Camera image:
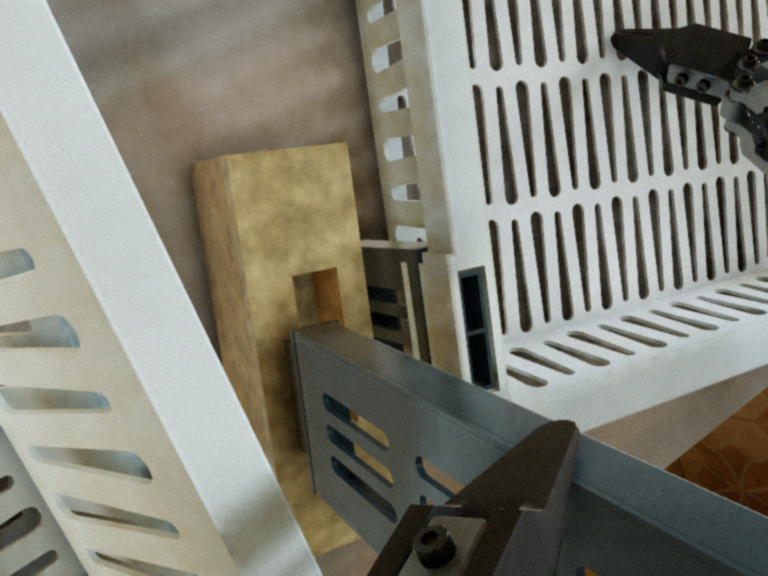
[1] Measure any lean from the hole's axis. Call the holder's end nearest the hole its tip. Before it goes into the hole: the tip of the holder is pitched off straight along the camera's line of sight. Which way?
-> Away from the lens

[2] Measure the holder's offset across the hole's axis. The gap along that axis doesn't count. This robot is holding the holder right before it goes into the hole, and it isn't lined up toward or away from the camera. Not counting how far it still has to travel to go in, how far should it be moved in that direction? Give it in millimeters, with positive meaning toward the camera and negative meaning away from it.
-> -4.3 mm

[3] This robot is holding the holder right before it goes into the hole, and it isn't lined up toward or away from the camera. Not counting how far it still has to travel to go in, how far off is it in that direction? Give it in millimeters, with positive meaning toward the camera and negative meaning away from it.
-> +4.3 mm

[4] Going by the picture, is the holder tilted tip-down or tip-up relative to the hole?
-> tip-up

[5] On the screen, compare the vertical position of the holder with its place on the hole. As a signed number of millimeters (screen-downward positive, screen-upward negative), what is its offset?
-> +15.6 mm
